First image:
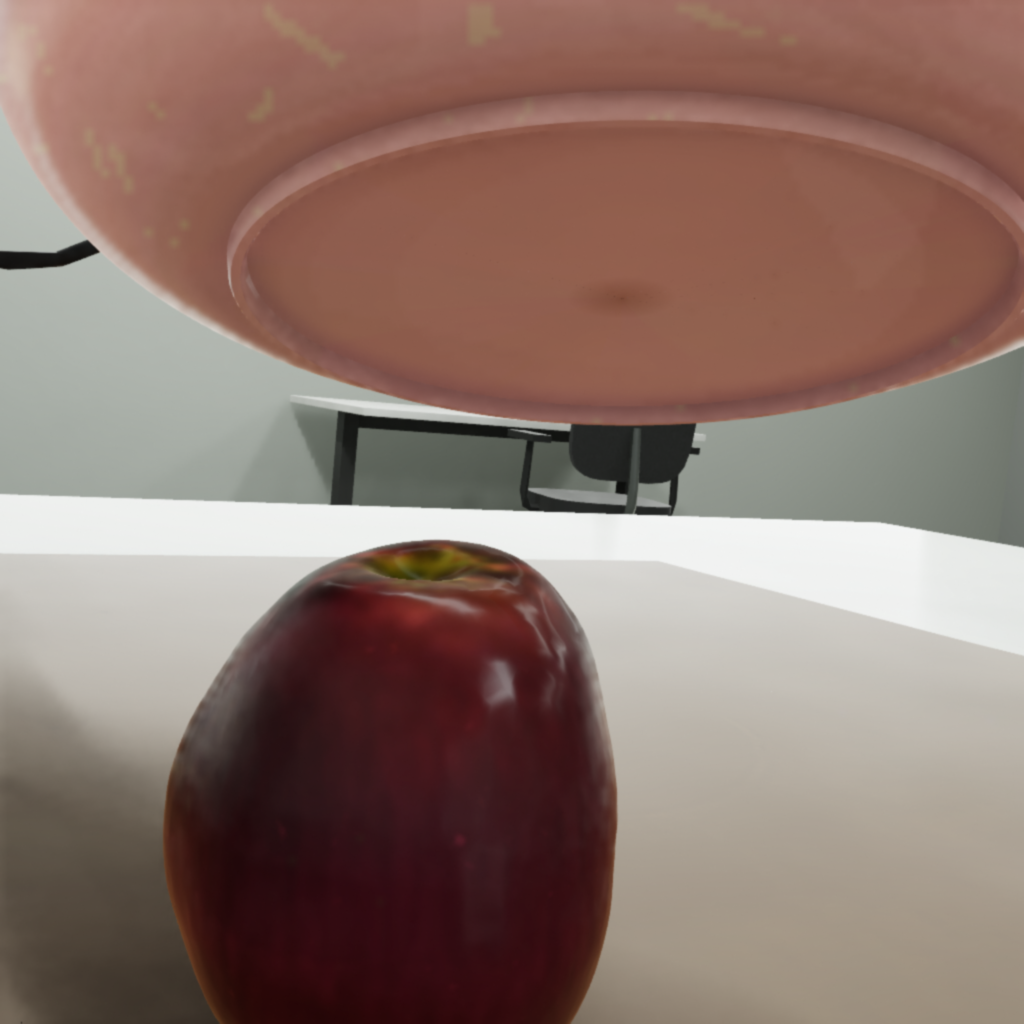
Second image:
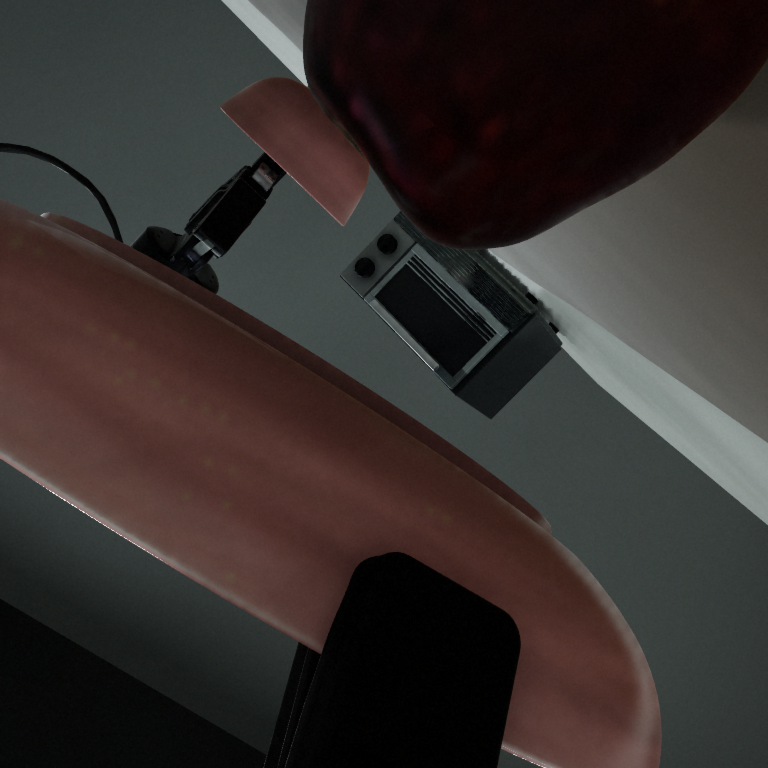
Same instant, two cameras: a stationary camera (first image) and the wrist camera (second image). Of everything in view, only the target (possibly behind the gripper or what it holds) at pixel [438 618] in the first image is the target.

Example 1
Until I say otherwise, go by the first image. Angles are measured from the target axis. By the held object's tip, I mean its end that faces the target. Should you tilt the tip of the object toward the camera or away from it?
away
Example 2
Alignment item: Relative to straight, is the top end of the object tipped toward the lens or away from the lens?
The top end is tipped 18.0° away from the lens.
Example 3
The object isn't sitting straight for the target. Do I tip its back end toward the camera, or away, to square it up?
Toward
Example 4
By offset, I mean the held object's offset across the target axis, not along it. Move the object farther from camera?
No
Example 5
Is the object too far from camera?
Yes
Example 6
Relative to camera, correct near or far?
Near
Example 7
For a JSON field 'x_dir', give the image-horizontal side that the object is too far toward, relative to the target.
right
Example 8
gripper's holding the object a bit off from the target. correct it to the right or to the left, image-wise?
to the left
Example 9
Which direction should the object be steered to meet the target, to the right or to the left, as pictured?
It should be steered to the left.
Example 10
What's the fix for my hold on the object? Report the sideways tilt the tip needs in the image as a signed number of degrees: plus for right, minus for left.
-3.9°
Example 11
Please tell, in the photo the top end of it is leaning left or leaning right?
left
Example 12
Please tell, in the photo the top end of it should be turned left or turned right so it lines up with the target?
right
